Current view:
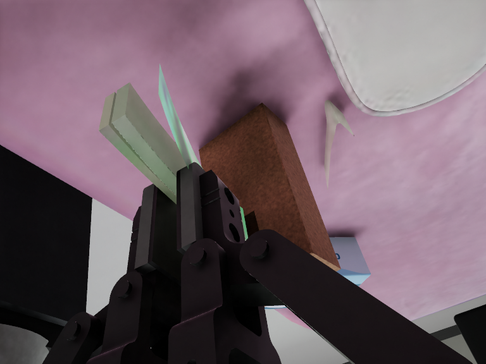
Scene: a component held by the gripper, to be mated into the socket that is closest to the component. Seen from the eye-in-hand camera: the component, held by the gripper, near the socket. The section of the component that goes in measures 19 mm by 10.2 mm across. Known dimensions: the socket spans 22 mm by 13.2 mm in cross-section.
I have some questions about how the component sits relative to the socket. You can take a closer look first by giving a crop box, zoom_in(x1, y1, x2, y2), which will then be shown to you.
zoom_in(90, 80, 340, 330)
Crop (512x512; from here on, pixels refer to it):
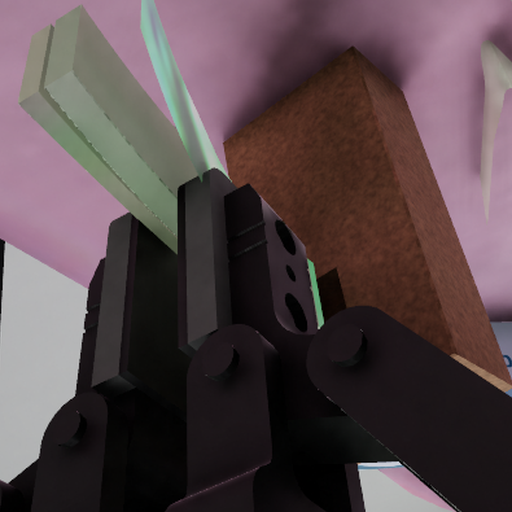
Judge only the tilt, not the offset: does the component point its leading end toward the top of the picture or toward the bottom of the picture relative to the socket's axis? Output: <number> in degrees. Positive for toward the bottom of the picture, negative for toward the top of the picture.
13.2
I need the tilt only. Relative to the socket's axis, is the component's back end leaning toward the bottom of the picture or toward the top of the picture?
Up
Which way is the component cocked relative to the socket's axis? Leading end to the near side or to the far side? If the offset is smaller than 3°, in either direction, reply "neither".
neither
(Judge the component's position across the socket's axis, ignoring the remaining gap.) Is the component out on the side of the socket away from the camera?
Yes
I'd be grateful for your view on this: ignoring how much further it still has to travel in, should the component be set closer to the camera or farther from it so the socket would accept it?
closer
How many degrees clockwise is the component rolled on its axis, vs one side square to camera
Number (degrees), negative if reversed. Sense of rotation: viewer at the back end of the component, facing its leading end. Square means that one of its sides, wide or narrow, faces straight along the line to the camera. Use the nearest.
26.2
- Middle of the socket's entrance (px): (322, 322)
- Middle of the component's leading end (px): (299, 305)
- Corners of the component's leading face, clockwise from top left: (276, 281), (313, 263), (325, 331), (285, 349)
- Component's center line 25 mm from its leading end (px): (235, 238)
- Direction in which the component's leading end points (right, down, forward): [0.48, 0.59, 0.65]
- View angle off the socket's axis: 43.0°
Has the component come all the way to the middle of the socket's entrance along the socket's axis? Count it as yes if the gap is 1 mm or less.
No
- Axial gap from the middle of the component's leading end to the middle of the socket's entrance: 7 mm
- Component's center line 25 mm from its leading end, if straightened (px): (218, 262)
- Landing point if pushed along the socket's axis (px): (320, 315)
